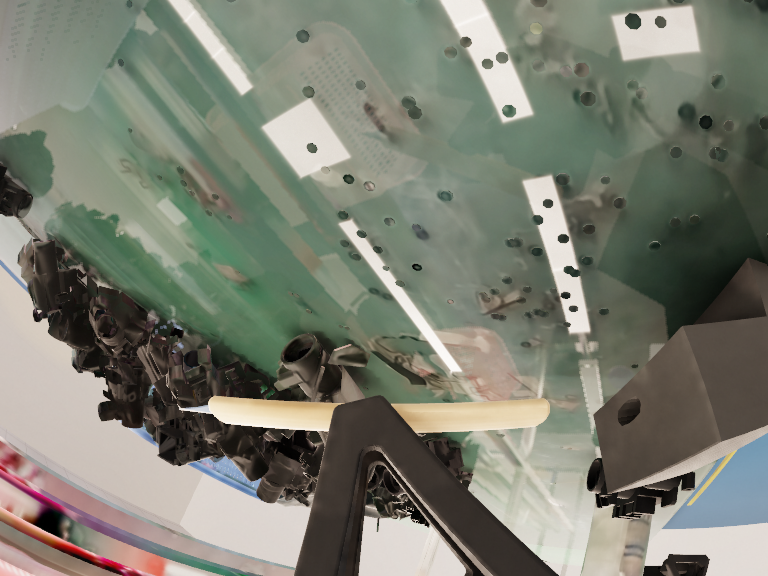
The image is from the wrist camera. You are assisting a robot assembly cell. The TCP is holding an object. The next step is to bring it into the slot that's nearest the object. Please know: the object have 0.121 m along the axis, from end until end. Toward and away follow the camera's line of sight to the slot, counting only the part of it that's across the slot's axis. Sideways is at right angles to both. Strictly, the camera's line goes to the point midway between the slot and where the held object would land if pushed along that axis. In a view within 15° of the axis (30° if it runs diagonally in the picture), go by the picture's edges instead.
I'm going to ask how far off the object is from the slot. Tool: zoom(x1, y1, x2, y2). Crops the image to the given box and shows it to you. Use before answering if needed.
zoom(360, 206, 730, 576)
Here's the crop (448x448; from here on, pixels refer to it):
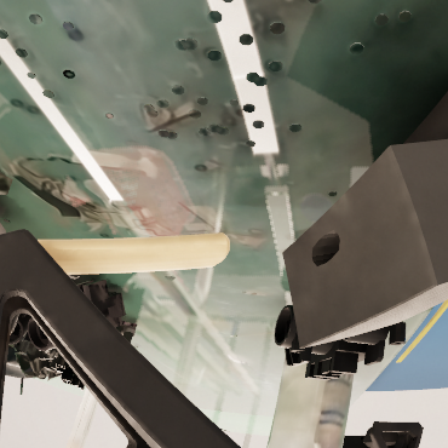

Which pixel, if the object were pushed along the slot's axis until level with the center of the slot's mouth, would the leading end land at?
(319, 237)

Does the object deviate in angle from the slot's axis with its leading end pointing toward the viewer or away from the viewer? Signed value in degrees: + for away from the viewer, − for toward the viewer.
0

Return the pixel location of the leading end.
(222, 250)

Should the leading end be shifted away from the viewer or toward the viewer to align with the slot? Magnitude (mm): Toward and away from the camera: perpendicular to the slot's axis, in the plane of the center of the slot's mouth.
2 mm toward

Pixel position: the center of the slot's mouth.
(325, 248)

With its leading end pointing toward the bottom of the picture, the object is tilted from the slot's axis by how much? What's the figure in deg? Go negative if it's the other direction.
1

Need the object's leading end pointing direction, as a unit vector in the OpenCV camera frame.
[1.00, -0.02, -0.06]

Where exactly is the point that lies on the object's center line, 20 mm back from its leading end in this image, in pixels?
(146, 255)
